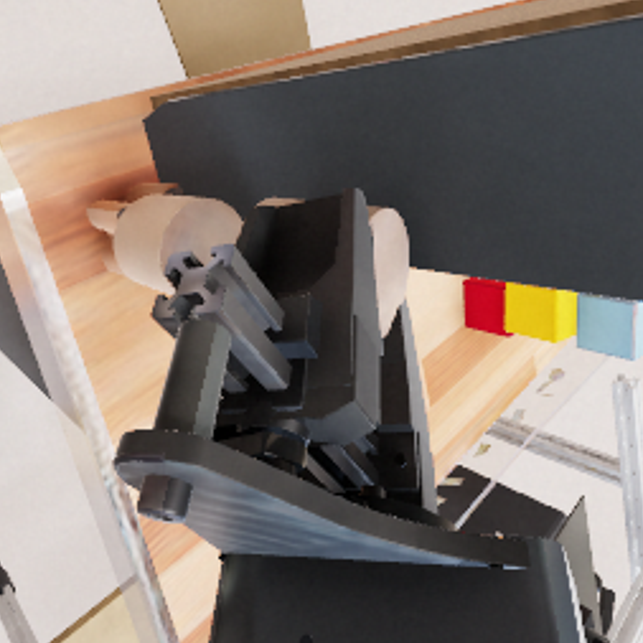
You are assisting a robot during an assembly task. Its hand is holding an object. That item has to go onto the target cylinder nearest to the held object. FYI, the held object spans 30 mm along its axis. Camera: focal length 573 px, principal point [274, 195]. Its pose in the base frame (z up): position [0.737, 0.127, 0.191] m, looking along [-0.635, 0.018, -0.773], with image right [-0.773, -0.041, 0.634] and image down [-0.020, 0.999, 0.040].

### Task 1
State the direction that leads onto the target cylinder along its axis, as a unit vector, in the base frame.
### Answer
[0.00, 0.00, -1.00]
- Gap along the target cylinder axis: 27.5 mm
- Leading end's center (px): [269, 256]
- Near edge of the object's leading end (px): [233, 248]
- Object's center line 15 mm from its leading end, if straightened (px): [312, 264]
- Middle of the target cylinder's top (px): [206, 250]
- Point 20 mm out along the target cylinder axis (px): [249, 259]

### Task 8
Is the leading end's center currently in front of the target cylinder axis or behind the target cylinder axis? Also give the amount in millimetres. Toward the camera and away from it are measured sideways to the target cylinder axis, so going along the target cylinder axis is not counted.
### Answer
0.2 mm behind
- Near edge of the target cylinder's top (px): [160, 241]
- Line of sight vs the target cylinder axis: 33 degrees

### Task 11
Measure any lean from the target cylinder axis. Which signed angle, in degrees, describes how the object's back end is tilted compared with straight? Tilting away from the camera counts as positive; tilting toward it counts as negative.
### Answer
+15°

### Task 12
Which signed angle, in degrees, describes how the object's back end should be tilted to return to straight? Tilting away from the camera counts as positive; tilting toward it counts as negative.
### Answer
-15°
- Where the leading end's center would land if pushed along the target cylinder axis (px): [208, 244]
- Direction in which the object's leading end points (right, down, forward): [-0.81, -0.07, 0.58]

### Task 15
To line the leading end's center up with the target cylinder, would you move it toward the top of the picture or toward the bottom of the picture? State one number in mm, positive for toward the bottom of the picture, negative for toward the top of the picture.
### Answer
+1.8

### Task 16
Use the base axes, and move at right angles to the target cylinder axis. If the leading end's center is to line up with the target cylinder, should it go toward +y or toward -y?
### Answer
+y
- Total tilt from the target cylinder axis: 15 degrees
